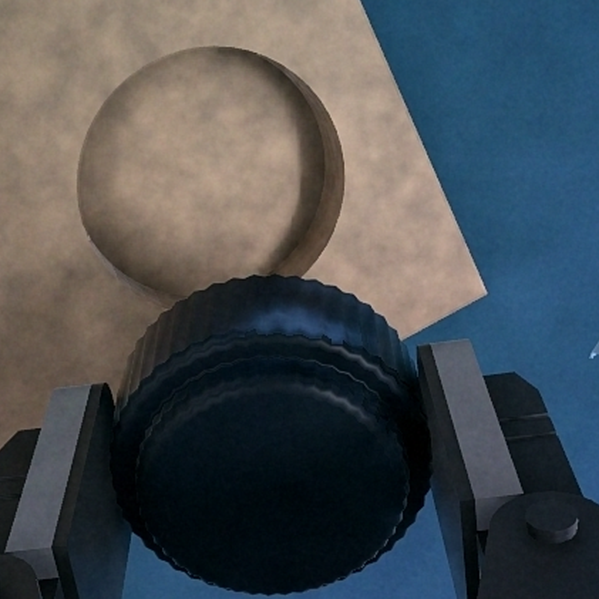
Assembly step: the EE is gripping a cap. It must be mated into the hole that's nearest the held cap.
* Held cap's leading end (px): (269, 405)
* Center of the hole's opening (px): (213, 184)
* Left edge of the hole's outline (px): (76, 189)
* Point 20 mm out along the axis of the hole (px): (238, 207)
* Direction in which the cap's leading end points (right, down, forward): [-0.01, -0.47, 0.88]
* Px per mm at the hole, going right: 6.3
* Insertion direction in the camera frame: [-0.21, -0.25, 0.95]
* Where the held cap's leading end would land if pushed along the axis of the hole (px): (225, 338)
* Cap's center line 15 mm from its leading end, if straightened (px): (295, 445)
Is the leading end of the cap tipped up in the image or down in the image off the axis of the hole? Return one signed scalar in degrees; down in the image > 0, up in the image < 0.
-14
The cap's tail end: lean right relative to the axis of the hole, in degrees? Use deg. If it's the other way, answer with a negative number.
-12
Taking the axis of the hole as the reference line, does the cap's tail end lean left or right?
Left
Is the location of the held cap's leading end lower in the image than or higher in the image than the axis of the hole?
Lower
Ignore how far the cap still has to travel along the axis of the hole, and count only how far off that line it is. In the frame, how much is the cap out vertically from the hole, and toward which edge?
25 mm, toward the bottom edge
